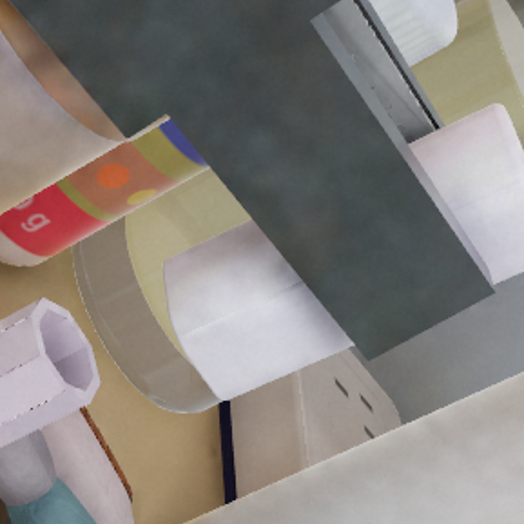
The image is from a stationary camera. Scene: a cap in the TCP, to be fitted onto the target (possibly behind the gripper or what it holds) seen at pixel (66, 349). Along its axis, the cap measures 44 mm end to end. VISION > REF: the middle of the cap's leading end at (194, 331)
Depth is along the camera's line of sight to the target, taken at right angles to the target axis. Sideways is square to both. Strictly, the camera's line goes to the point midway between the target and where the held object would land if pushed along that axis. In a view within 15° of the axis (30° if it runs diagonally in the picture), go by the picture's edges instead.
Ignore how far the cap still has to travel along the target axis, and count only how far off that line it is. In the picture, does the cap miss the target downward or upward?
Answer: It misses downward in the picture.

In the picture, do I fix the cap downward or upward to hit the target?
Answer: Fix it upward in the picture.

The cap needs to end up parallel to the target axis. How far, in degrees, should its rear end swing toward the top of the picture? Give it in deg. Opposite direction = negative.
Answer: +3

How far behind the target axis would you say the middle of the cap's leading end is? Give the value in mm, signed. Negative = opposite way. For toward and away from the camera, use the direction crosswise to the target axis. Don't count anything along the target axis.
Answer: +0.7

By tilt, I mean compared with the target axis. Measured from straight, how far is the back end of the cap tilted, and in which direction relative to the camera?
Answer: 7°, away from the camera

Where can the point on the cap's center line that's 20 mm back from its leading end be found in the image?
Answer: (343, 263)

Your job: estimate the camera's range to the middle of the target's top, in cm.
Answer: 19.9 cm

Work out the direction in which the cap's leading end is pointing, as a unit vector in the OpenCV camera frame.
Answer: [-0.89, 0.34, 0.31]

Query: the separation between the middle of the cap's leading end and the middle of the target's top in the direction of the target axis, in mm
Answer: 16.3

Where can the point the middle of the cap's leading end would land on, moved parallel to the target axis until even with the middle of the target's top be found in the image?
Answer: (87, 385)

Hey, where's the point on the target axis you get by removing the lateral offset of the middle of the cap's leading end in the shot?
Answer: (173, 293)
